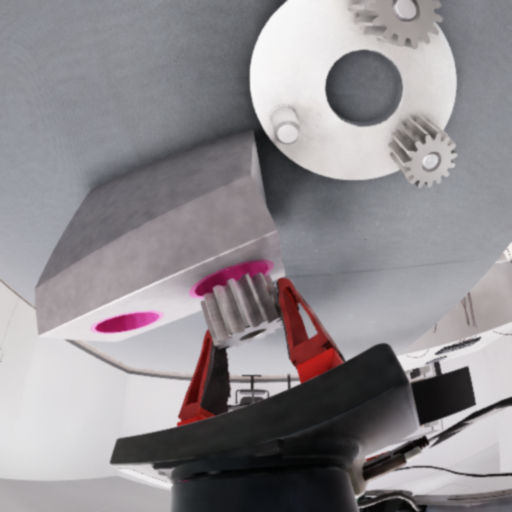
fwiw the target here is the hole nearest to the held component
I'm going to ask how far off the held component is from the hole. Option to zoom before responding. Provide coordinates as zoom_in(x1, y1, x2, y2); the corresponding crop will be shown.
zoom_in(170, 230, 300, 360)
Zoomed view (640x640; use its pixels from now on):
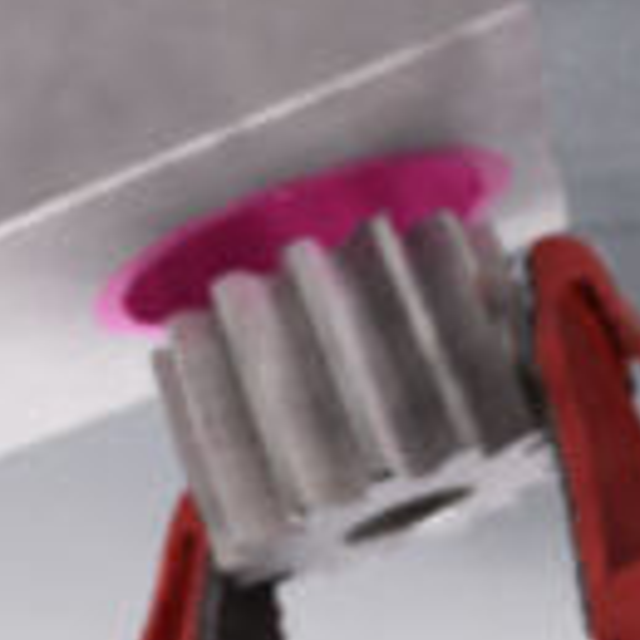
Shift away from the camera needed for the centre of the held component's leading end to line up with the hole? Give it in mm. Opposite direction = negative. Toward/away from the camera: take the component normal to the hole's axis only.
3.0
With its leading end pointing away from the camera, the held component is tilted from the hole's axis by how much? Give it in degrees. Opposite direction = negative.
8
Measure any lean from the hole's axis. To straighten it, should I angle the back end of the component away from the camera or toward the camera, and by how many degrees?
Away from the camera, 8 degrees
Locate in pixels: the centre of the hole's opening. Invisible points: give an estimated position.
(306,252)
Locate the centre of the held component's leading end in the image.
(329,309)
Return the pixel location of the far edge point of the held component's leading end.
(350,365)
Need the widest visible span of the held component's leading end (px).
370
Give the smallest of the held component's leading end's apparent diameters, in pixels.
137
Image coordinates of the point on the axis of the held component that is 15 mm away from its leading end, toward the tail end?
(375,427)
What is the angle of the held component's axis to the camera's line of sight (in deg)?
69
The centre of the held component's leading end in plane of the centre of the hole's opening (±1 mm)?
No
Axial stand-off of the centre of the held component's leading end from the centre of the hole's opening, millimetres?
8.1 mm
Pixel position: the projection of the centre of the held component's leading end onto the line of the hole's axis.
(329,315)
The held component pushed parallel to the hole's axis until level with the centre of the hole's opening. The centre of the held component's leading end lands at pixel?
(305,244)
